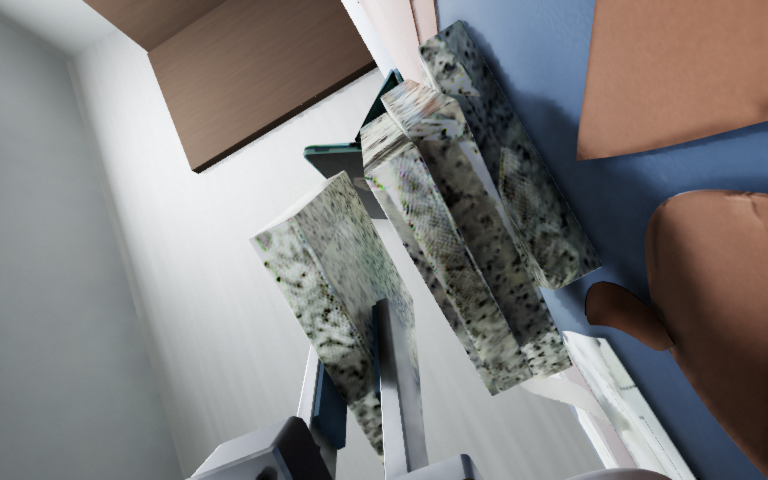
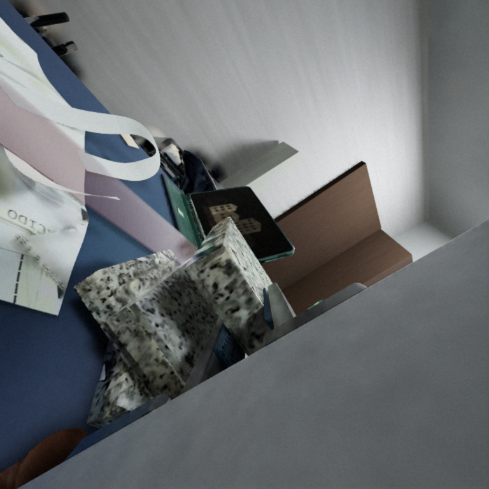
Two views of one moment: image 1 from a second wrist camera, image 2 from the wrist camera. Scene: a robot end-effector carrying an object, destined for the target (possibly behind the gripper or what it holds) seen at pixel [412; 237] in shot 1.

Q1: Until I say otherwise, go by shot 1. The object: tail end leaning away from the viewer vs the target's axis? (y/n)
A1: Yes
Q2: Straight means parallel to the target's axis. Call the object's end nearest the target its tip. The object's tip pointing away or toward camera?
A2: toward
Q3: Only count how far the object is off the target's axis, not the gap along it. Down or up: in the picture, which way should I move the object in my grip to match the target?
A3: up
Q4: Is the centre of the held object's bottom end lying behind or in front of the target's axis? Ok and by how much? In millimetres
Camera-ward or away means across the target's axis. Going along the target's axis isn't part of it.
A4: Behind, 1 mm
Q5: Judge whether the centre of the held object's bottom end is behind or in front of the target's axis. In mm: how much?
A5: Behind, 1 mm
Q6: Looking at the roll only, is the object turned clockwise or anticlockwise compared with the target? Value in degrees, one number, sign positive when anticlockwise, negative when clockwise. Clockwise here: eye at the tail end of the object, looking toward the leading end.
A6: 6
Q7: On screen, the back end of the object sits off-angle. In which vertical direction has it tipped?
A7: Up
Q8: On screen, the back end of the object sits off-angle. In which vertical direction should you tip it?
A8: Down
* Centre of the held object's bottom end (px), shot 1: (375, 276)
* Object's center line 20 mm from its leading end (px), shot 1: (344, 290)
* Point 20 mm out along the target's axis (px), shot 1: (381, 253)
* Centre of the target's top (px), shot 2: (221, 328)
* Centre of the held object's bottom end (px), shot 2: (244, 301)
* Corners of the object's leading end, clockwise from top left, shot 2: (210, 225), (269, 314), (308, 443), (183, 269)
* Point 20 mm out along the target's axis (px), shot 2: (242, 315)
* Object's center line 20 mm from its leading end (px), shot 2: (267, 287)
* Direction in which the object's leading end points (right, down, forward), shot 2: [-0.85, 0.53, 0.07]
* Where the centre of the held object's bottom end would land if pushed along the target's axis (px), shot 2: (213, 320)
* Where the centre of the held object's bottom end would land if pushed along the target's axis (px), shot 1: (421, 252)
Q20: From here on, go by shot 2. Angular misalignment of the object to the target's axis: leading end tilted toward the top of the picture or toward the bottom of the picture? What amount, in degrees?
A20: Up, 1°
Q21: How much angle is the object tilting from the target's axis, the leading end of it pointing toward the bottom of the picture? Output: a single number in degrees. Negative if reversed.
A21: -1
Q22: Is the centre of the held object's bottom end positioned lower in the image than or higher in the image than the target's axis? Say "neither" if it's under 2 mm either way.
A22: Higher
